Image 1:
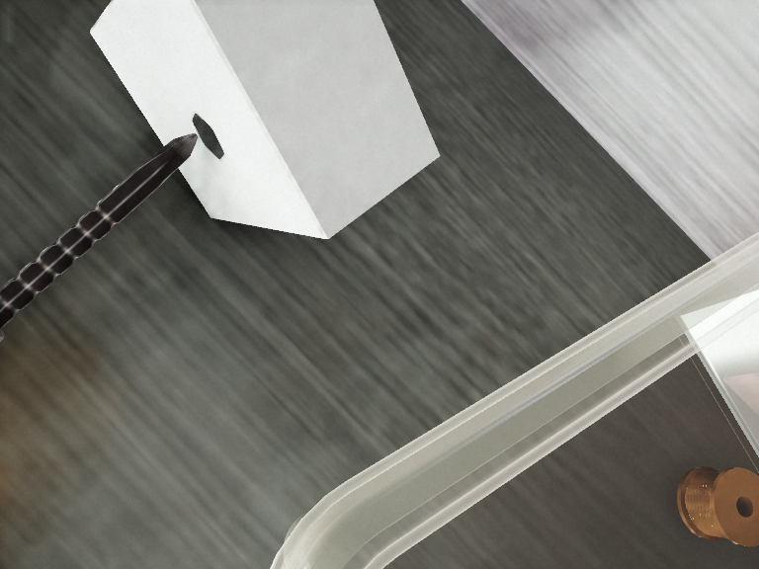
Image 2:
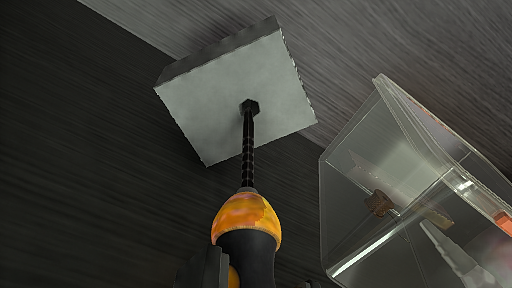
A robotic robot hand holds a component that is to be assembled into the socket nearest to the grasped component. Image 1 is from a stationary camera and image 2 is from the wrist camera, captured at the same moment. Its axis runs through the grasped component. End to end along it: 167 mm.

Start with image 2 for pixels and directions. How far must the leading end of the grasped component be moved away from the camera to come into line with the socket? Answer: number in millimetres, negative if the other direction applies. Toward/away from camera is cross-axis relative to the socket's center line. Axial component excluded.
1.6
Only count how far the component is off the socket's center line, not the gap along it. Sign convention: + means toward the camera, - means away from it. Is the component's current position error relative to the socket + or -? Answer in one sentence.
The error is +.
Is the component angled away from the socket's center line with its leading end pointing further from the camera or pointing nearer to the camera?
nearer
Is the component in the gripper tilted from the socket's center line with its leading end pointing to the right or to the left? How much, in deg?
2° right
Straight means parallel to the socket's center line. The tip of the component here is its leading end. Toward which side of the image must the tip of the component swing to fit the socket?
Left
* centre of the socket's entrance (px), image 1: (208, 136)
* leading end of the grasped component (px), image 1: (196, 134)
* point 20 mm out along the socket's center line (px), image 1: (128, 184)
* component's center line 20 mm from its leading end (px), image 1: (126, 197)
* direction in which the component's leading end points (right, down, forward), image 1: [0.68, -0.71, 0.19]
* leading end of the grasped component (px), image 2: (248, 107)
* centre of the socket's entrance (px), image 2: (249, 108)
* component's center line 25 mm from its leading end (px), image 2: (248, 140)
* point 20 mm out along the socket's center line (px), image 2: (250, 126)
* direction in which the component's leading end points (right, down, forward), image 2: [0.00, -0.70, 0.71]
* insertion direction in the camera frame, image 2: [-0.03, -0.53, 0.85]
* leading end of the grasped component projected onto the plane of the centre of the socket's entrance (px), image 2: (248, 106)
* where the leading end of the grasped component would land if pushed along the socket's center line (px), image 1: (204, 130)
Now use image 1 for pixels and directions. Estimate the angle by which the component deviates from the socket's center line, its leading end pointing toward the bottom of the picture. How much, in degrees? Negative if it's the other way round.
-10
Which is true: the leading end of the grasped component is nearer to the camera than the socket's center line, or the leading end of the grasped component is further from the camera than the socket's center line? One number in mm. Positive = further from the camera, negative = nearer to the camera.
-0.4
